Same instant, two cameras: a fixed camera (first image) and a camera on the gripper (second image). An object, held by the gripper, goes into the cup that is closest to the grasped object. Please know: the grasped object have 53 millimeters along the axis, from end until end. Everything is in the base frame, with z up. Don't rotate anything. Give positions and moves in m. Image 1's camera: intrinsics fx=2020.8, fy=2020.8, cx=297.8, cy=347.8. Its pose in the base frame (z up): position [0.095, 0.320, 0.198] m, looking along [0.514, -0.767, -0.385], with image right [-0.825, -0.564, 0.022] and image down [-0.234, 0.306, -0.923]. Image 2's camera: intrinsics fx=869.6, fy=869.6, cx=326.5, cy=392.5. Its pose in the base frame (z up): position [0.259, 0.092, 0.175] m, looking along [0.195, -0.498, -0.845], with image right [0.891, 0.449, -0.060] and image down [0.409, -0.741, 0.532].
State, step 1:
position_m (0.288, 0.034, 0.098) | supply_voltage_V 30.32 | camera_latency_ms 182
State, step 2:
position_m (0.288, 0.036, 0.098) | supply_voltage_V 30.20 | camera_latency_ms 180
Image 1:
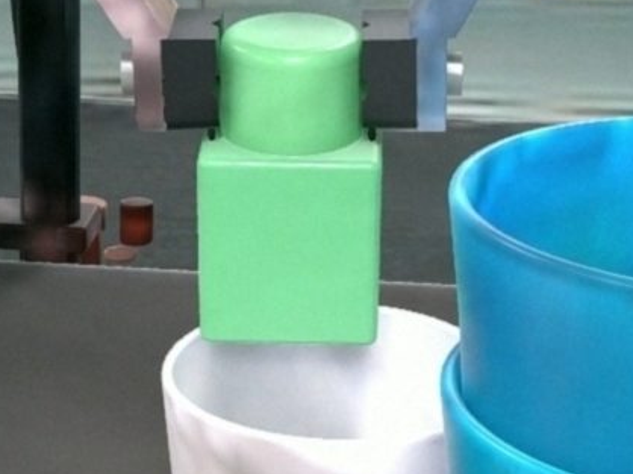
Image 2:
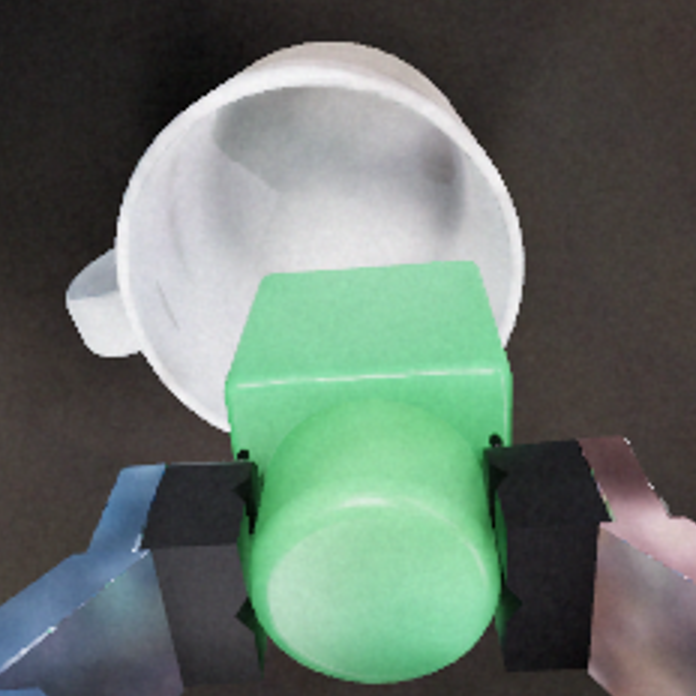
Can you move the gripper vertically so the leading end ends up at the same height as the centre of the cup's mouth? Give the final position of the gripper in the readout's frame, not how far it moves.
(0.288, 0.036, 0.090)
